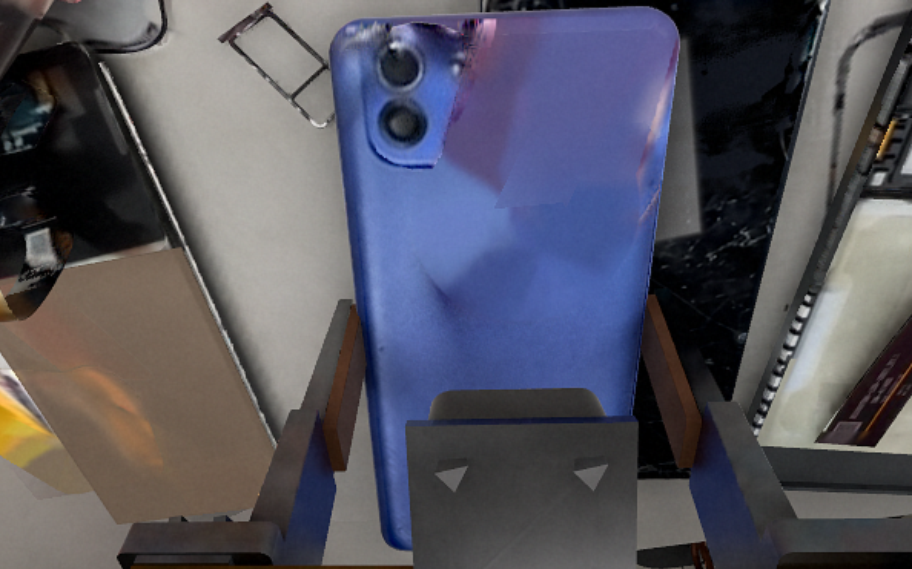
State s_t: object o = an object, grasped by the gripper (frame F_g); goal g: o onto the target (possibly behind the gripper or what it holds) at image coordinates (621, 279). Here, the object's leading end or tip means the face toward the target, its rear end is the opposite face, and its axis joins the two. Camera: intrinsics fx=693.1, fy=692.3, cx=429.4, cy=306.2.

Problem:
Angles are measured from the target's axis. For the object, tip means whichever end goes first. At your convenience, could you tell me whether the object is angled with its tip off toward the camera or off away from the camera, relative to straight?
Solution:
Away
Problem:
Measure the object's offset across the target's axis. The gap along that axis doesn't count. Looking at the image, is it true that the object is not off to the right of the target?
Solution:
Yes
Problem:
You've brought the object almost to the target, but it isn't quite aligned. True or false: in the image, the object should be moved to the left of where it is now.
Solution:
False
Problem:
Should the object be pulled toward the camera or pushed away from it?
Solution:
pulled
